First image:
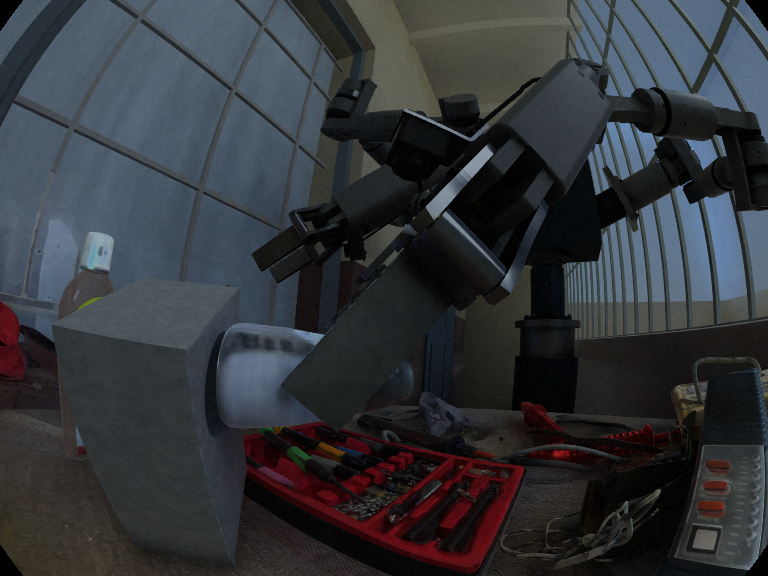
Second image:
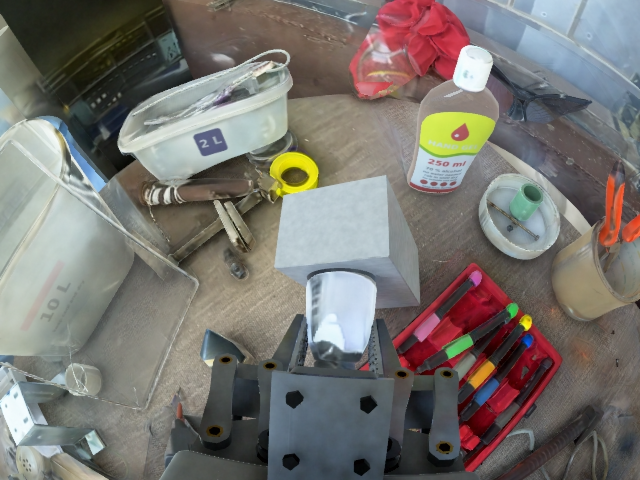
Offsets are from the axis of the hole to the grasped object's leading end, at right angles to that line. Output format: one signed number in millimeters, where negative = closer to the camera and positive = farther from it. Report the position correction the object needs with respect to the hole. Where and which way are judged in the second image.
4.4
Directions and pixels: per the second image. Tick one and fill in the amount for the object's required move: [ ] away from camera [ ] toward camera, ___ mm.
Away from camera, 4.4 mm
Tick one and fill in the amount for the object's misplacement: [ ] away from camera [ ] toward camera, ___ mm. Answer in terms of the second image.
Toward camera, 4.4 mm
